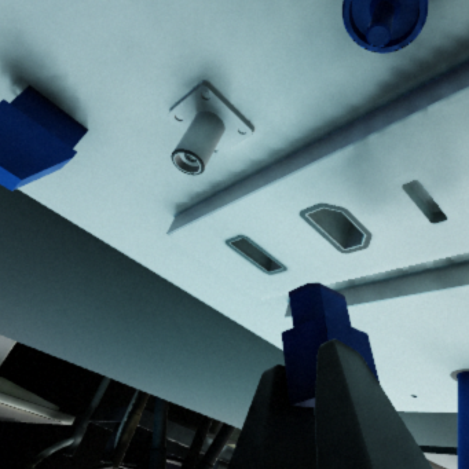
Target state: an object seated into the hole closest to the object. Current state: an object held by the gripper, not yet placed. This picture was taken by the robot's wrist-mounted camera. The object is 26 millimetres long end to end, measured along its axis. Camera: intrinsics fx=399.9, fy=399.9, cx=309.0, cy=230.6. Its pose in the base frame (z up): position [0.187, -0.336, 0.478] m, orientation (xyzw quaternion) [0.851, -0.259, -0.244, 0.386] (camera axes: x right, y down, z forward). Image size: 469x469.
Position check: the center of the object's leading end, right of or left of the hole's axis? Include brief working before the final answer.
Leading end at (319,295), hole at (339,228)
Gap along the axis ≈ 23.5 mm
Pushed straight in, it lands at (335,224)
Its miss has a component of 4.2 px left
Scale that way ≈ 3.41 px/mm
Offset = 4.2 / 3.41 = 1.2 mm
=> left
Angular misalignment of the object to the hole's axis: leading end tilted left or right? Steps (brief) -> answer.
Leading end at (319,295)
10 mm back along its center line: (326,332)
If it were straight, that would be at (311,331)
The difference has a component of 15.0 px right
At about 4.1 px/mm, that's 15.0 / 4.1 = 3.7 mm
Its tail end leans asin(3.7 / 10) = 22° that way, so its leading end points left
=> left
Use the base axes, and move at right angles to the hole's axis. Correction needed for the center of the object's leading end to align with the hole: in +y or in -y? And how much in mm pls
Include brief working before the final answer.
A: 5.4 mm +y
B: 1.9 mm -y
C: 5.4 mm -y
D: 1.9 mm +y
Move right ≈ 1.2 mm, along [0.71, -0.70, 0.00]
Move away from the camera ≈ 1.5 mm, along [-0.70, -0.71, 0.00]
y: 1.2 × -0.7 + 1.5 × -0.71 = -1.9 mm
=> B
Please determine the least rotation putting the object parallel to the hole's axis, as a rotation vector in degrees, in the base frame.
[-16, -14, 0]
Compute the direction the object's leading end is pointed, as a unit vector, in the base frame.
[-0.25, 0.27, -0.93]
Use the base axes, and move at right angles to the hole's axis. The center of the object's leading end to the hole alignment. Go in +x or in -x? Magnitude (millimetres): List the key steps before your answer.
Move right ≈ 1.2 mm, along [0.71, -0.70, 0.00]
Move away from the camera ≈ 1.5 mm, along [-0.70, -0.71, 0.00]
x: 1.2 × 0.71 + 1.5 × -0.7 = -0.2 mm
=> -x, 0.2 mm
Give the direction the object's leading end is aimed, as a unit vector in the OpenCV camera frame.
[-0.15, -0.82, 0.55]
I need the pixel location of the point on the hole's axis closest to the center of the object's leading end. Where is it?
(323,298)
